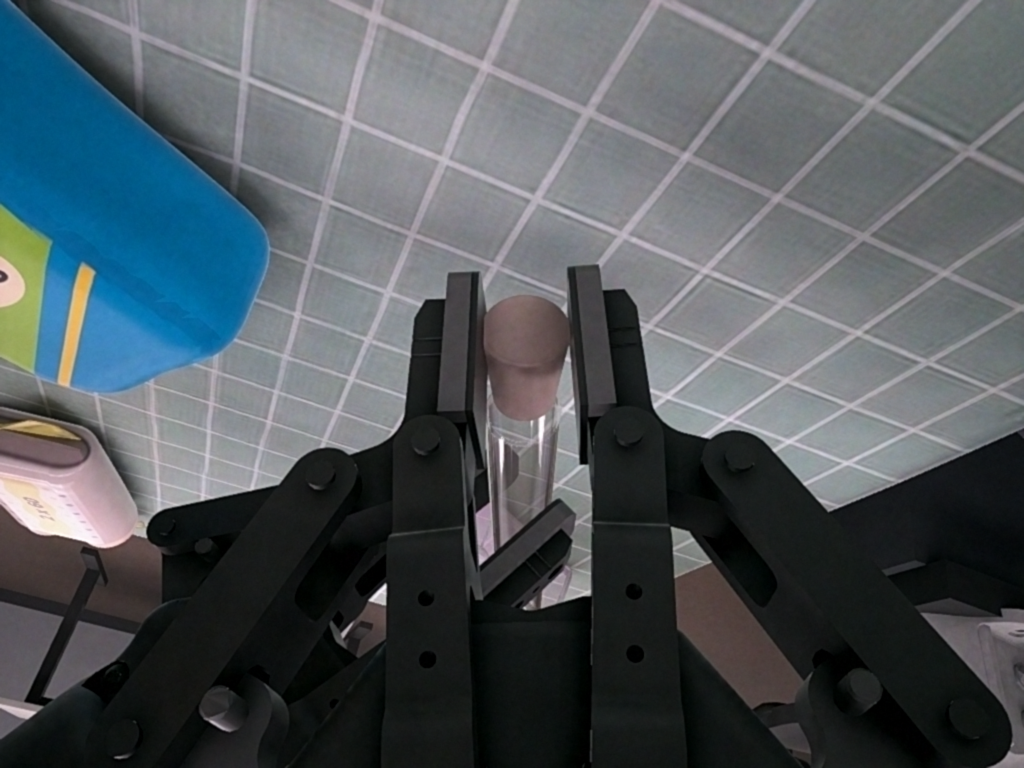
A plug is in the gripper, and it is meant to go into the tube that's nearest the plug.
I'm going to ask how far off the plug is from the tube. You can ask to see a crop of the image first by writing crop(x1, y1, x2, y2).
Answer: crop(450, 310, 610, 470)
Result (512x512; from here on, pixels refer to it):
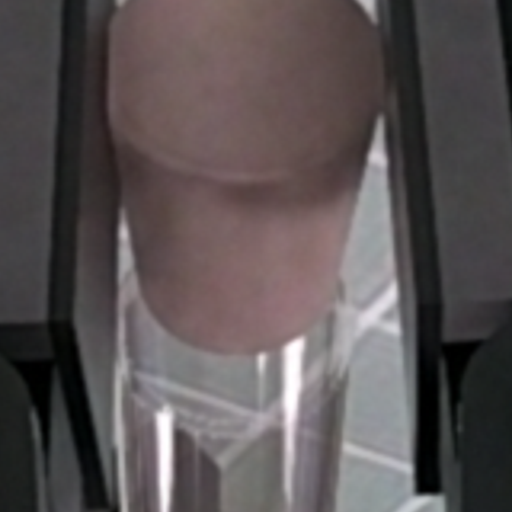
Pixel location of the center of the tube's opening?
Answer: [232, 320]
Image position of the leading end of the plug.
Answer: [236, 273]
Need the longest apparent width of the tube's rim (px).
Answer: 218
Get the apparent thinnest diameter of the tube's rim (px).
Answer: 189
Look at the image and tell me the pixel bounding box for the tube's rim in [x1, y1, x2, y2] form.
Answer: [122, 227, 341, 418]
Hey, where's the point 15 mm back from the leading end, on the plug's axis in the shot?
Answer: [239, 164]
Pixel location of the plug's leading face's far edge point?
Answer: [238, 188]
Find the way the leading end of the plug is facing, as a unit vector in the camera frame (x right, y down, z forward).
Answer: [0.00, 0.53, 0.85]
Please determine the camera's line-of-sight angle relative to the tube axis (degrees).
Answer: 30
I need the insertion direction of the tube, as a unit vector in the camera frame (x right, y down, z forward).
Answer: [0.00, 0.52, 0.85]
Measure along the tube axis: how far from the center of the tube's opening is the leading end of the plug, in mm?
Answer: 2.5 mm
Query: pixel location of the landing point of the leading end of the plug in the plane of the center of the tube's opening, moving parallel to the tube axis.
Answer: [236, 289]
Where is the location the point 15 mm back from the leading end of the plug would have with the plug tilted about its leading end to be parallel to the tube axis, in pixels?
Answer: [239, 166]
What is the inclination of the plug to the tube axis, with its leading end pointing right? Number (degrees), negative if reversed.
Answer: 0
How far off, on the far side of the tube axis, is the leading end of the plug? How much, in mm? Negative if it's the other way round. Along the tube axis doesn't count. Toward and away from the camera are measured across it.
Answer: 2.8
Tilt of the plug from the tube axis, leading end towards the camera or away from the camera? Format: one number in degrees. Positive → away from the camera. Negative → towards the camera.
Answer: -1
